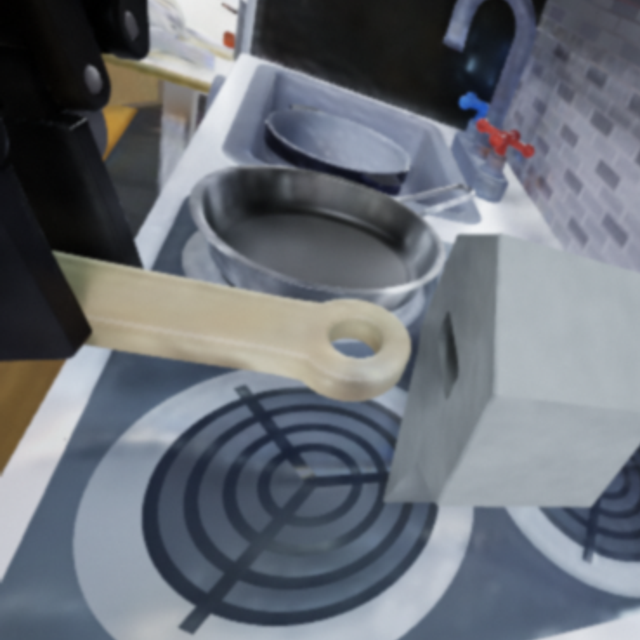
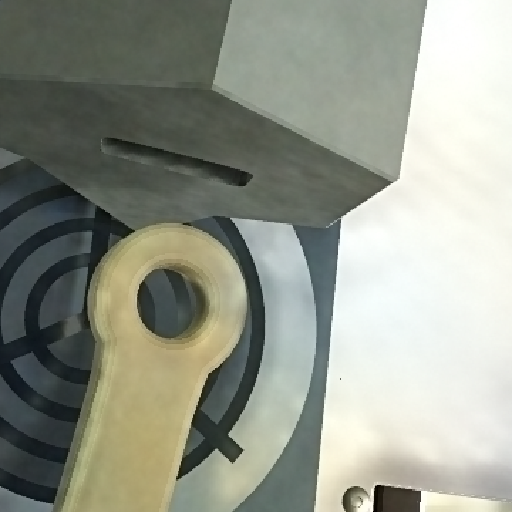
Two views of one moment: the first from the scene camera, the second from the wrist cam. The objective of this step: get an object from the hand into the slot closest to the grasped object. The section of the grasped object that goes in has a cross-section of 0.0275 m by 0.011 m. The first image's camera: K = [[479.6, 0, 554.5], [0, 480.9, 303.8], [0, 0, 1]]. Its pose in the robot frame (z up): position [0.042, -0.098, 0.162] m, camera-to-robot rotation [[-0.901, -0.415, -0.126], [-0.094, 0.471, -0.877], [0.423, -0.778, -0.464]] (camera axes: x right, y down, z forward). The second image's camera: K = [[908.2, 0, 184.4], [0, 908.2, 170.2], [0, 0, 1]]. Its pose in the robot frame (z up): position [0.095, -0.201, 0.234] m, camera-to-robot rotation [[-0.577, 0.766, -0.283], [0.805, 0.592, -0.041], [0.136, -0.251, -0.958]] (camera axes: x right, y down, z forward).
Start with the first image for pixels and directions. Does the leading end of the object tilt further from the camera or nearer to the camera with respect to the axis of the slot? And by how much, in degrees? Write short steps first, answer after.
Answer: If it were straight, the object would be seen about 78° from end-on
It's seen about 82° from end-on
Its back end leans 82 - 78 = 4° further from the camera, so its leading end points nearer to the camera
Answer: 4° nearer
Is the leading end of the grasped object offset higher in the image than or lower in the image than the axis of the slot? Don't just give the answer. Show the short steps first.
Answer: Leading end at (407, 358), slot at (447, 352)
Gap along the axis ≈ 11.7 mm
Pushed straight in, it lands at (449, 364)
Its miss has a component of 10.9 px toward the bottom of the picture
Scale that way ≈ 3.55 px/mm
Offset = 10.9 / 3.55 = 3.1 mm
Answer: Lower
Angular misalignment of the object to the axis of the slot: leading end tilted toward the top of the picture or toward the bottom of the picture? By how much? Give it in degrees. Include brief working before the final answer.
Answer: Leading end at (407, 358)
50 mm back along its center line: (186, 320)
If it were straight, that would be at (181, 325)
The difference has a component of 5.4 px toward the top of the picture
At about 4.52 px/mm, that's 5.4 / 4.52 = 1.2 mm
Its back end leans asin(1.2 / 50) = 1° that way, so its leading end points toward the bottom of the picture
Answer: 1° down
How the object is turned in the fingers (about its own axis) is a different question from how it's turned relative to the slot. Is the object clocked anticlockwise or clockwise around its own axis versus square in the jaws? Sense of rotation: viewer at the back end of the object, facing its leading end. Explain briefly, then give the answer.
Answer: Across its leading end, its midline runs from (406, 376) to (409, 341)
Square in the fingers, that would run from (407, 374) to (408, 343)
So it's rolled about 6° clockwise
Answer: Clockwise
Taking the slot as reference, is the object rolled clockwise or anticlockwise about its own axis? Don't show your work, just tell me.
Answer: Clockwise
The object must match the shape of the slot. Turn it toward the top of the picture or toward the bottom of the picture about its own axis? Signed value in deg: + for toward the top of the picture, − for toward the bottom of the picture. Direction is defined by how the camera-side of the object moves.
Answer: 9
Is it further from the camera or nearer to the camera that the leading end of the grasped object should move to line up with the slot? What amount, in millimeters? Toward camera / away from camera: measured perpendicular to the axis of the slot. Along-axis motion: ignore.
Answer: 4.1 mm further
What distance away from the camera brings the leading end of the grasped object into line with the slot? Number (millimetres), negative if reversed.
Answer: 4.1
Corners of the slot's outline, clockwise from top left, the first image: (449, 307), (460, 372), (445, 403), (437, 336)
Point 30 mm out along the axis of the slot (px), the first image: (336, 335)
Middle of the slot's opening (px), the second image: (175, 162)
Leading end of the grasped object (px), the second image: (189, 229)
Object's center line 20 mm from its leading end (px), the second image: (157, 336)
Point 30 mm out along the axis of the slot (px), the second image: (138, 322)
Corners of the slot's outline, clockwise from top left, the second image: (102, 134), (256, 173), (243, 188), (99, 152)
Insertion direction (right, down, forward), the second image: [0.21, -0.94, 0.28]
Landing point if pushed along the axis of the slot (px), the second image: (202, 168)
